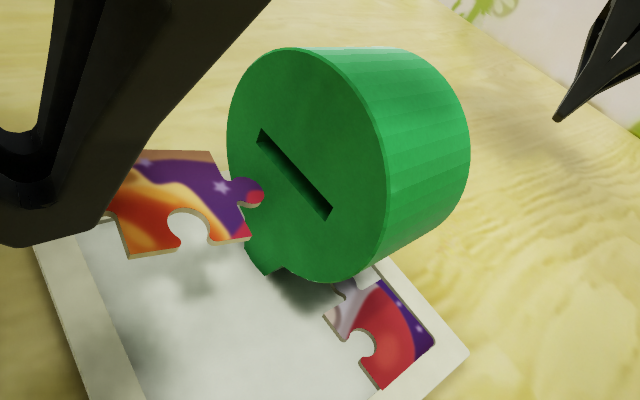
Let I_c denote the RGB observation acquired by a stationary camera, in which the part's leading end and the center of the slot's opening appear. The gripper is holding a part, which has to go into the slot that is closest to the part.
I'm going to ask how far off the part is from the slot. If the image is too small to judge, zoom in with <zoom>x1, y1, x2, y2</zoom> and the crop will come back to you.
<zoom>20, 10, 410, 400</zoom>
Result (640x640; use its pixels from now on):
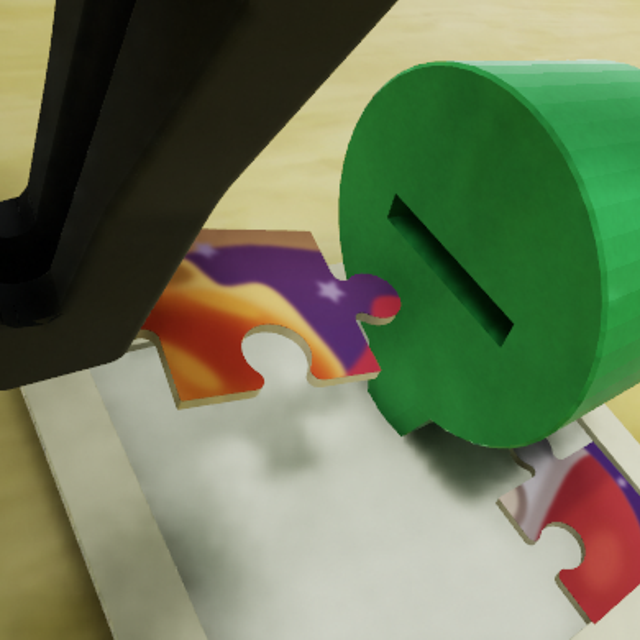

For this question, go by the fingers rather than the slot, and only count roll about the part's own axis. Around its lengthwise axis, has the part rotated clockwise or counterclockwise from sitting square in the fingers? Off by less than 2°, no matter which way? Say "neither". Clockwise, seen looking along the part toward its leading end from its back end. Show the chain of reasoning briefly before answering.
Across its leading end, its midline runs from (387, 282) to (404, 313)
Square in the fingers, that would run from (387, 282) to (404, 313)
So it's rolled about 0°
Answer: neither

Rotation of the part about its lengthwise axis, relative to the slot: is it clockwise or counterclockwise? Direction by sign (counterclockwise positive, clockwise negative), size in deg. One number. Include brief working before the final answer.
Across its leading end, its midline runs from (387, 282) to (404, 313)
Matched to the slot, that would run from (386, 283) to (404, 311)
So it's rolled about 5° clockwise
Answer: -5

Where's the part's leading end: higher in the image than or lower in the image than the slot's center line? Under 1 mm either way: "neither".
Lower

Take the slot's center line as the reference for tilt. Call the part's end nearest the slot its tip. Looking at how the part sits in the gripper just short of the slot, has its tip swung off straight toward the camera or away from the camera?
Its tip has swung 2° away from the camera.

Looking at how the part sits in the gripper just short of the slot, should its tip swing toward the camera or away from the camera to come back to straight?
Its tip should swing 2° toward the camera.

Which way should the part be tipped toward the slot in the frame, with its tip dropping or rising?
rising

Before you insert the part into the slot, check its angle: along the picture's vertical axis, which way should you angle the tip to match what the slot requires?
Up

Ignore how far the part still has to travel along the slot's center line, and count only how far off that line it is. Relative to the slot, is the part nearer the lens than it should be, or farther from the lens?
Farther

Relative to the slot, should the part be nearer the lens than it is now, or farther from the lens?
Nearer
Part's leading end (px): (395, 297)
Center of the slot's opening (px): (446, 267)
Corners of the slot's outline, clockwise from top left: (395, 193), (514, 324), (500, 348), (387, 218)
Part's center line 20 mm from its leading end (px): (287, 304)
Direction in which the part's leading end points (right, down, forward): [0.72, -0.06, 0.69]
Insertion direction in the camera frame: [0.70, -0.25, 0.67]

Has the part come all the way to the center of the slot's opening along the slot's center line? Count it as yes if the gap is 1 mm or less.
No
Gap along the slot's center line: 6.6 mm
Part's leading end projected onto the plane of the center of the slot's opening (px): (425, 288)
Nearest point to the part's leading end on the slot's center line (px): (415, 275)
